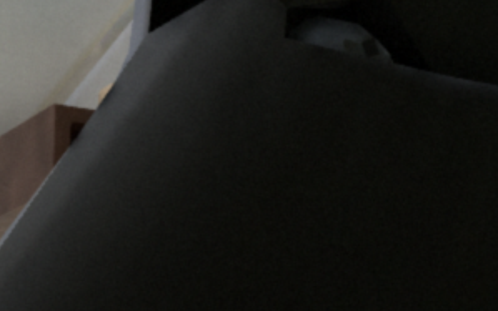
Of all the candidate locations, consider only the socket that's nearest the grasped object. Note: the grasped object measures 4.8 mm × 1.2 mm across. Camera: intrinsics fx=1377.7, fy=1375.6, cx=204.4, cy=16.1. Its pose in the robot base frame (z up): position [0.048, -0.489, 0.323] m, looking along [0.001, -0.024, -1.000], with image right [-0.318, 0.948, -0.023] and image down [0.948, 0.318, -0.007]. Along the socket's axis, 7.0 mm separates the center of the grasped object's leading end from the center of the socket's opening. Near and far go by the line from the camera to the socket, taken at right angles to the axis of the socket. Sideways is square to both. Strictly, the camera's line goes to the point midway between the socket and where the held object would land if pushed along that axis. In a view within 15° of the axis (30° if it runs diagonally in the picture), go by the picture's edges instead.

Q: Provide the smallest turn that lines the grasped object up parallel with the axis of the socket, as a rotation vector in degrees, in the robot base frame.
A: [5, 6, 0]
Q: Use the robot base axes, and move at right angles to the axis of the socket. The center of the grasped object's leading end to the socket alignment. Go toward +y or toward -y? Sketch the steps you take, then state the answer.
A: Move toward the bottom of the picture ≈ 4.6 mm, along [0.68, 0.74, 0.01]
Move away from the viewer ≈ -4.6 mm, along [-0.58, 0.54, -0.61]
y: 4.6 × 0.74 + -4.6 × 0.54 = 0.9 mm
Final answer: +y
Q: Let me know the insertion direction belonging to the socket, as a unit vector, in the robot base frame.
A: [0.45, -0.41, -0.79]
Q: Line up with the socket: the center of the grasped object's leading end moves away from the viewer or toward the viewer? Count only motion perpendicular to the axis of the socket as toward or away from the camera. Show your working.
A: Leading end at (100, 101), socket at (78, 140)
Gap along the axis ≈ 7.0 mm
Pushed straight in, it lands at (85, 110)
Its miss has a component of 19.8 px away from the viewer
Scale that way ≈ 4.35 px/mm
Offset = 19.8 / 4.35 = 4.6 mm
Final answer: Toward
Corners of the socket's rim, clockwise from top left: (70, 121), (87, 124), (87, 159), (69, 157)
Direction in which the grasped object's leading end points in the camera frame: [-0.61, 0.36, 0.71]
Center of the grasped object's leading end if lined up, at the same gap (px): (94, 132)
